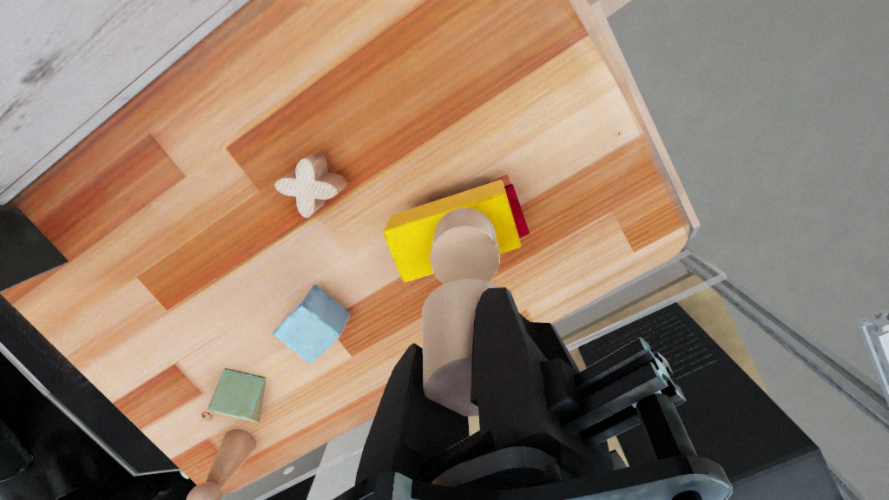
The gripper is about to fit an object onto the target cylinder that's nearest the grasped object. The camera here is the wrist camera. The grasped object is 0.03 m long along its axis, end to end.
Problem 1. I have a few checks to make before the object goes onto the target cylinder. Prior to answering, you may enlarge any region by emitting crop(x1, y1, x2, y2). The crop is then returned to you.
crop(330, 170, 560, 400)
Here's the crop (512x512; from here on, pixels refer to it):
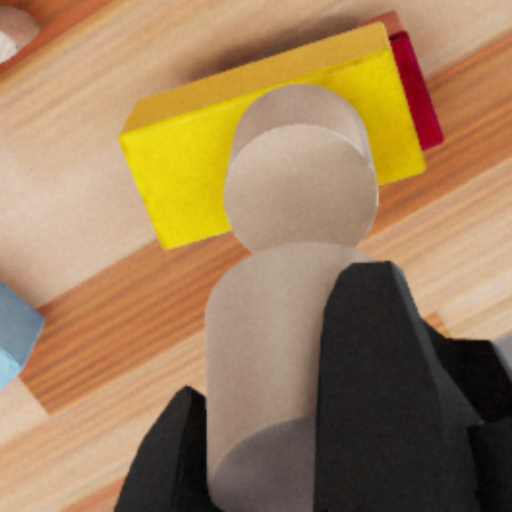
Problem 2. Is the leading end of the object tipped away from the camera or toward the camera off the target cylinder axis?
toward
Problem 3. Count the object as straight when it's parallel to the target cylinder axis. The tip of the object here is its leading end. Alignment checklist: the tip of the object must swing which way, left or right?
right
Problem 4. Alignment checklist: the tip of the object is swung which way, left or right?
left
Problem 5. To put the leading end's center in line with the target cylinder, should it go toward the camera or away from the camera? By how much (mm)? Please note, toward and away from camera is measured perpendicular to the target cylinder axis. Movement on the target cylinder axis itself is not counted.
toward, 3 mm
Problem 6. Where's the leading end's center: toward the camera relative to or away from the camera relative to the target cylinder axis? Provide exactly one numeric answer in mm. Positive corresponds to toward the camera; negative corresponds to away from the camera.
-3
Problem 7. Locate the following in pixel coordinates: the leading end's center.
[302, 311]
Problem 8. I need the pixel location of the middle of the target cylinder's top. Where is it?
[300, 199]
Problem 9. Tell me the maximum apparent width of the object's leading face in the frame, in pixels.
195 px
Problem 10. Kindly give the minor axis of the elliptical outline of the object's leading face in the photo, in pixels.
136 px
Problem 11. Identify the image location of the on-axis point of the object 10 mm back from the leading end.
[308, 362]
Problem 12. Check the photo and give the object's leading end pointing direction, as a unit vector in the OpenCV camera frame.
[-0.05, -0.62, 0.78]
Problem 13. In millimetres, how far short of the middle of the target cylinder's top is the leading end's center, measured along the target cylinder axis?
38 mm
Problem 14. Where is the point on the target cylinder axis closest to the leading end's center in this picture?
[301, 292]
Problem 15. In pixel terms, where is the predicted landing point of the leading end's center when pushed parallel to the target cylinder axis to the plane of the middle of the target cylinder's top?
[301, 214]
